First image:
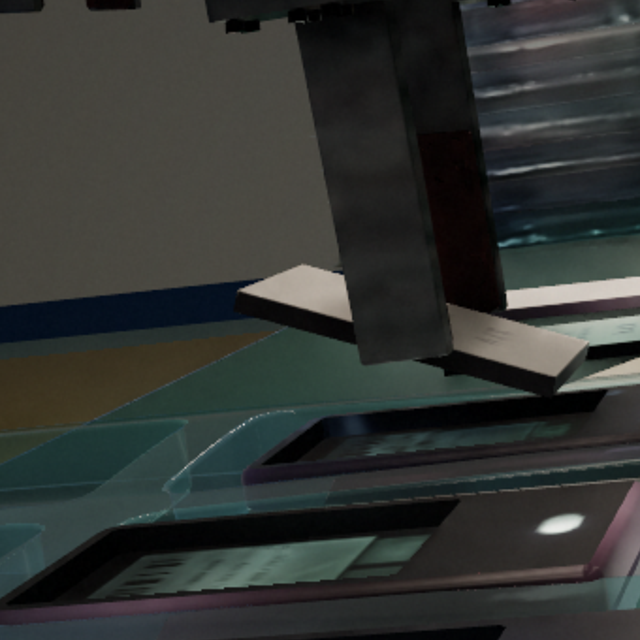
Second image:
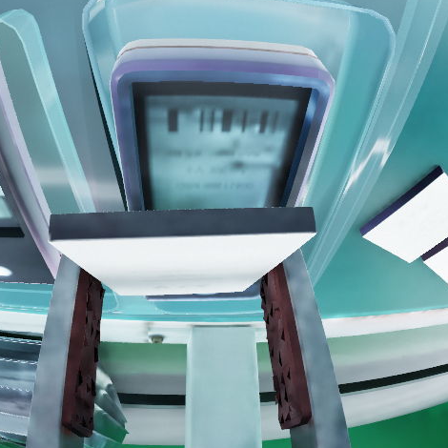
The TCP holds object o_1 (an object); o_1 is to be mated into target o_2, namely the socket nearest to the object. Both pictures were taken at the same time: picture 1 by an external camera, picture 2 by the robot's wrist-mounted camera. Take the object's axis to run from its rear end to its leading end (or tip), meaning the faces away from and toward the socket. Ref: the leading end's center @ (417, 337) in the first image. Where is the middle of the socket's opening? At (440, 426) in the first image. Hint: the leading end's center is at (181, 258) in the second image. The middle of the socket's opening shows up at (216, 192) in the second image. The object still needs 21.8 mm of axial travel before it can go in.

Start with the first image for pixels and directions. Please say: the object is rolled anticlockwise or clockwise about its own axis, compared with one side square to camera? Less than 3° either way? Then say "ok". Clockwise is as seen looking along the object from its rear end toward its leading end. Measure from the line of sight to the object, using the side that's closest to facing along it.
Clockwise

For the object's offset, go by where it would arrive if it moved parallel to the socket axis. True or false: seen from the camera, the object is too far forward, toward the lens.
True

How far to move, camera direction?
10.0 mm away from the camera.

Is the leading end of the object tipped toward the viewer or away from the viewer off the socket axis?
Away

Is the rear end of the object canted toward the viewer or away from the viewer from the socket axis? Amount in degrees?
5° toward

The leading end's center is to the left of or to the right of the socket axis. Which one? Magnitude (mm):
2.1 mm left

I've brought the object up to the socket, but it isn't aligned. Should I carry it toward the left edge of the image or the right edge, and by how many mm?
The right edge, 2.1 mm

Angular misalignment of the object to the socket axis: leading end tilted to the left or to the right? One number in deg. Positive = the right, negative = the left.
-21

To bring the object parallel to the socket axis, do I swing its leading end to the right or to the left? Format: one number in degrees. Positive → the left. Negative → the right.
-21
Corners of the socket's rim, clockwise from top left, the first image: (257, 466), (322, 418), (610, 389), (577, 436)
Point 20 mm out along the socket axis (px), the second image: (223, 250)
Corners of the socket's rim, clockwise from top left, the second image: (126, 81), (322, 87), (268, 259), (148, 261)
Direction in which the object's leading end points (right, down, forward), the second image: [-0.04, -0.95, 0.30]
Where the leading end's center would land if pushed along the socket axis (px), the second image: (180, 194)
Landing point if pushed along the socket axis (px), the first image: (432, 437)
